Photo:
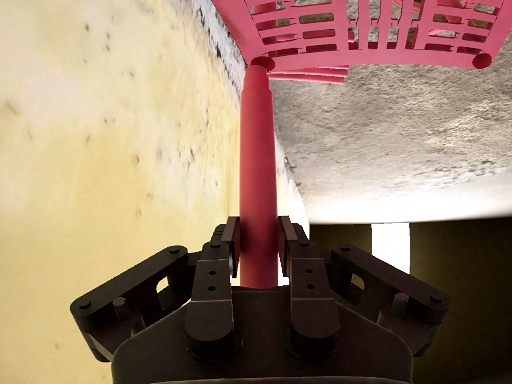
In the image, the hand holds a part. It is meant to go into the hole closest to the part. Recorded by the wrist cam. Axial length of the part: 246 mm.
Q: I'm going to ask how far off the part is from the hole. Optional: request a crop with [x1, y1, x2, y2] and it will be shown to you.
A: [190, 10, 320, 140]
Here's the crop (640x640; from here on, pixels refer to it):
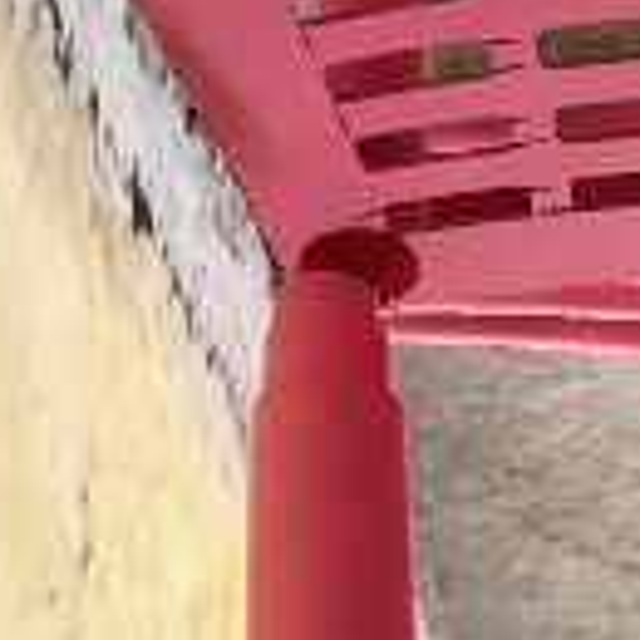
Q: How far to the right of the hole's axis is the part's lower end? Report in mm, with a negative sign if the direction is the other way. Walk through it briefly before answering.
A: Leading end at [324, 305], hole at [358, 267]
Gap along the axis ≈ 10.7 mm
Pushed straight in, it lands at [327, 260]
Its miss has a component of 31.6 px left
Scale that way ≈ 5.83 px/mm
Offset = 31.6 / 5.83 = 5.4 mm
Answer: -5.4
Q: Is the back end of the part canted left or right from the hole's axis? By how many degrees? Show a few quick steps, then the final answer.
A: Leading end at [324, 305]
50 mm back along its center line: [329, 556]
If it were straight, that would be at [310, 561]
The difference has a component of 19.2 px right
At about 6.76 px/mm, that's 19.2 / 6.76 = 2.8 mm
Its back end leans asin(2.8 / 50) = 3° that way, so its leading end points left
Answer: right, 3°
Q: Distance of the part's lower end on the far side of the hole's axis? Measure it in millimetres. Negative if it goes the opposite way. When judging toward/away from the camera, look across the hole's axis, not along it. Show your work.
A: Leading end at [324, 305], hole at [358, 267]
Gap along the axis ≈ 10.7 mm
Pushed straight in, it lands at [327, 260]
Its miss has a component of 6.2 px to the near side
Scale that way ≈ 3.74 px/mm
Offset = 6.2 / 3.74 = 1.7 mm
Answer: -1.7
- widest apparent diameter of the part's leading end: 108 px
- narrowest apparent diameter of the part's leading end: 70 px
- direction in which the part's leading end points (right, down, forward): [-0.01, -0.97, 0.26]
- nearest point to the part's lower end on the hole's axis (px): [356, 313]
